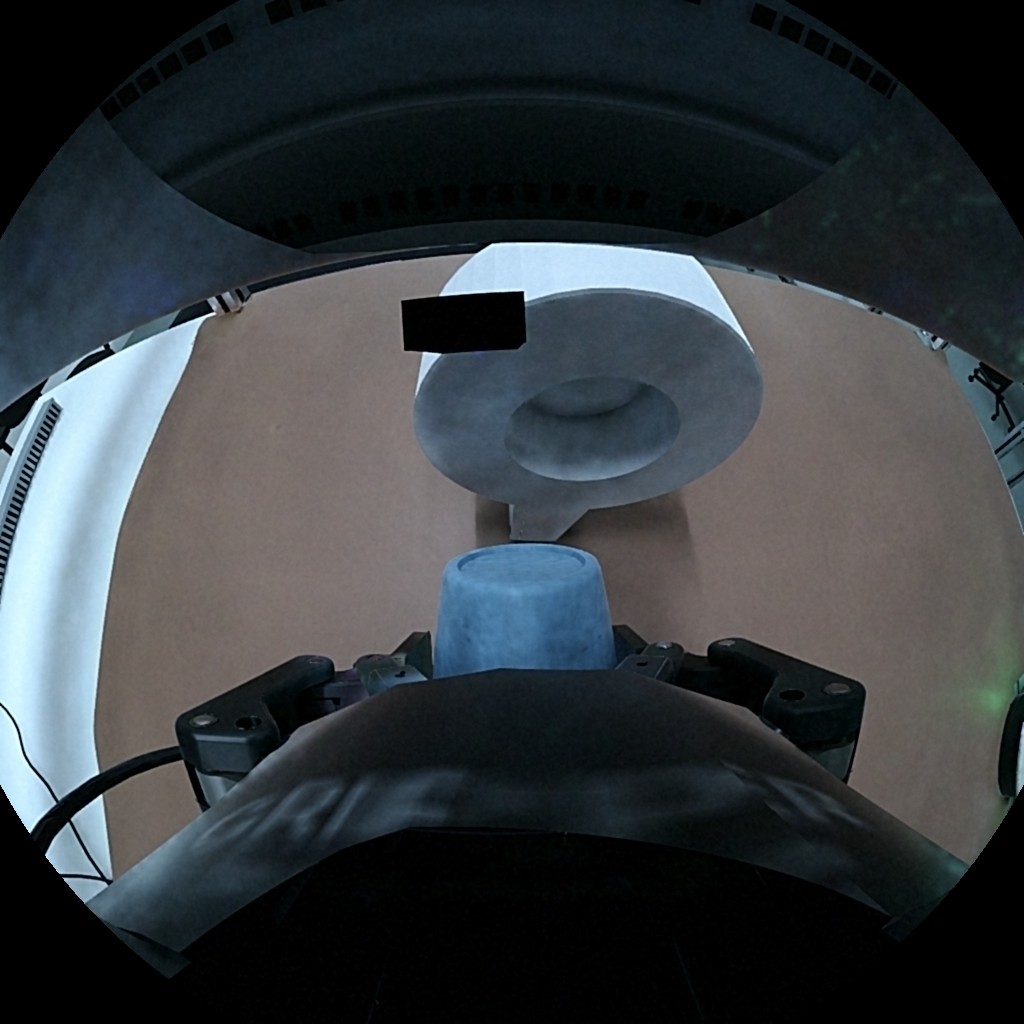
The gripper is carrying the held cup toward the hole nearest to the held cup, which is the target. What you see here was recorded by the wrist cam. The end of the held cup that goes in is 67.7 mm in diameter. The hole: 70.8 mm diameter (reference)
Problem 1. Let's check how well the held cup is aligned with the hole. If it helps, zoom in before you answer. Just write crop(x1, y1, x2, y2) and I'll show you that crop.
crop(260, 260, 770, 770)
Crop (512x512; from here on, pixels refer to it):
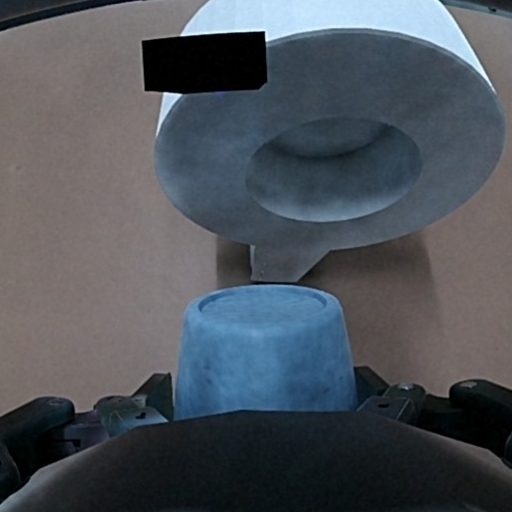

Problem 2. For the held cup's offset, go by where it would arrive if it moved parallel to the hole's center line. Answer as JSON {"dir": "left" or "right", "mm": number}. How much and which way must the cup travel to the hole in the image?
{"dir": "right", "mm": 29.7}

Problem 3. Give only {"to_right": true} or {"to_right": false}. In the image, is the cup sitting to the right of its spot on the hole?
{"to_right": false}

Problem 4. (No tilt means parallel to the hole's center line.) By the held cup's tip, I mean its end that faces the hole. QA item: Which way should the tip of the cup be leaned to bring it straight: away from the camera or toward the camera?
The tip should be leaned 33.5° away from the camera.

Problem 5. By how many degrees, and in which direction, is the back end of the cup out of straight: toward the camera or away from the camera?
33.5°, away from the camera

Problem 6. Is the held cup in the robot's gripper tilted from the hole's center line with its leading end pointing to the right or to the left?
Right

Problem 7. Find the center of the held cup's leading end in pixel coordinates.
(262, 302)

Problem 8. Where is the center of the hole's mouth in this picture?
(334, 178)

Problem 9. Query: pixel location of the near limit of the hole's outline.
(337, 117)

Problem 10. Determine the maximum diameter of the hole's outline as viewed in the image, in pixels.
178

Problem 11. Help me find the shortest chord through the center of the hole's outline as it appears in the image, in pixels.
102

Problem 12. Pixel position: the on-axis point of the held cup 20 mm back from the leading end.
(264, 356)

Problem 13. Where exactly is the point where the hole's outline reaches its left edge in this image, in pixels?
(245, 185)

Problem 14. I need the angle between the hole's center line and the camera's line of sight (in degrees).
56.0

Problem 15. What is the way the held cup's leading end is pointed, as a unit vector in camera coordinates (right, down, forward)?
[-0.04, -0.99, -0.16]

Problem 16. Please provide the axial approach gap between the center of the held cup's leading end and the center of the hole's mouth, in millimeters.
49.3

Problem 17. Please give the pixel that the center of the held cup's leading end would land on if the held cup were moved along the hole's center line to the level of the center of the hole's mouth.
(259, 180)
